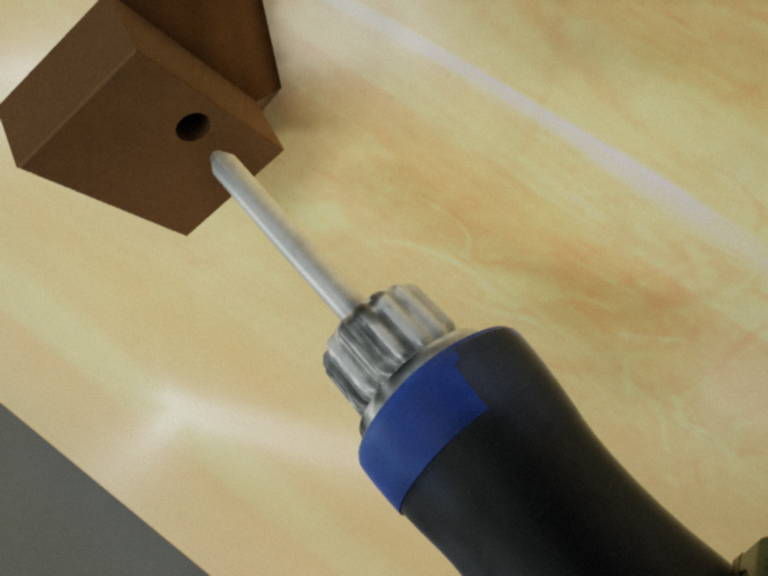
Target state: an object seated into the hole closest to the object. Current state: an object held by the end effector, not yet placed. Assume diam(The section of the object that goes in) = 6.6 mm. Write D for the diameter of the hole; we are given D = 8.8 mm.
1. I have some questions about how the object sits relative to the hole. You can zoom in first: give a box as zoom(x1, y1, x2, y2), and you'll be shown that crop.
zoom(100, 50, 320, 270)
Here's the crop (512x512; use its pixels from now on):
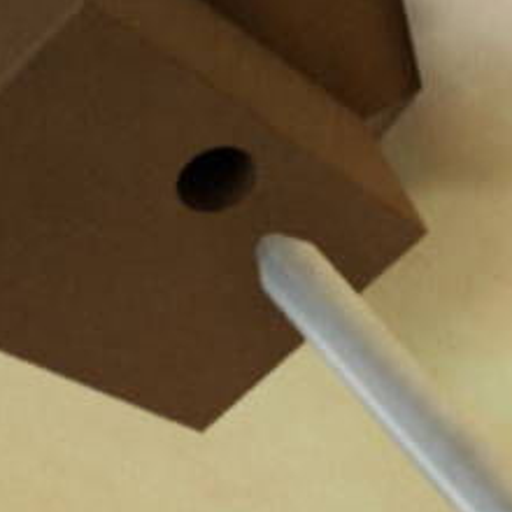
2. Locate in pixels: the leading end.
[270, 245]
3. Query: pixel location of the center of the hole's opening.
[217, 180]
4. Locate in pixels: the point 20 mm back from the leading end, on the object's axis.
[377, 372]
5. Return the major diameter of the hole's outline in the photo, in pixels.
85
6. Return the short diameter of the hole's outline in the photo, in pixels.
61
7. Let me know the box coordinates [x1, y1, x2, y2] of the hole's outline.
[176, 146, 258, 212]
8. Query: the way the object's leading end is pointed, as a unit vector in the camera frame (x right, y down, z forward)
[-0.60, -0.67, 0.44]
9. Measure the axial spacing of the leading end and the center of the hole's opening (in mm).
14.6
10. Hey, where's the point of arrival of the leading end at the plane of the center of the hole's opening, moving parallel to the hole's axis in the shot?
[219, 146]
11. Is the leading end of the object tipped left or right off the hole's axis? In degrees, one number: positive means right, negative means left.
-9.4
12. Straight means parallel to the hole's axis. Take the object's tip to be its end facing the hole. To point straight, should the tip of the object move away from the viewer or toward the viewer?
toward
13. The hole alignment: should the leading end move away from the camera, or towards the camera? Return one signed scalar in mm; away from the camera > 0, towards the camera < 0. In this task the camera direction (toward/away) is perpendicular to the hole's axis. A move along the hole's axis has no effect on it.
4.2
